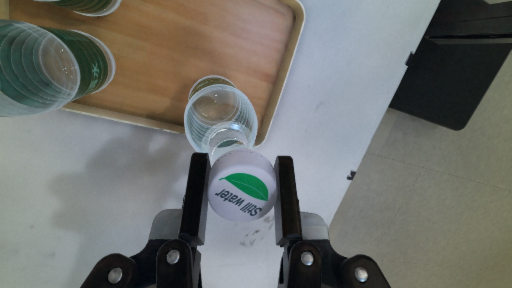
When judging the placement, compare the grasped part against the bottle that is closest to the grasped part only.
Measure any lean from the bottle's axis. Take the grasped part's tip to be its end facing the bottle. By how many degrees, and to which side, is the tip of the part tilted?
9° to the right
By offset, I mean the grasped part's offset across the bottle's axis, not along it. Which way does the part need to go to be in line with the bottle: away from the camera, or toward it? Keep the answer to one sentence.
It needs to go toward the camera.
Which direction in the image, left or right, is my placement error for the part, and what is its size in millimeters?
Right, 2.3 mm
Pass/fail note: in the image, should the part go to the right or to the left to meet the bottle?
To the left
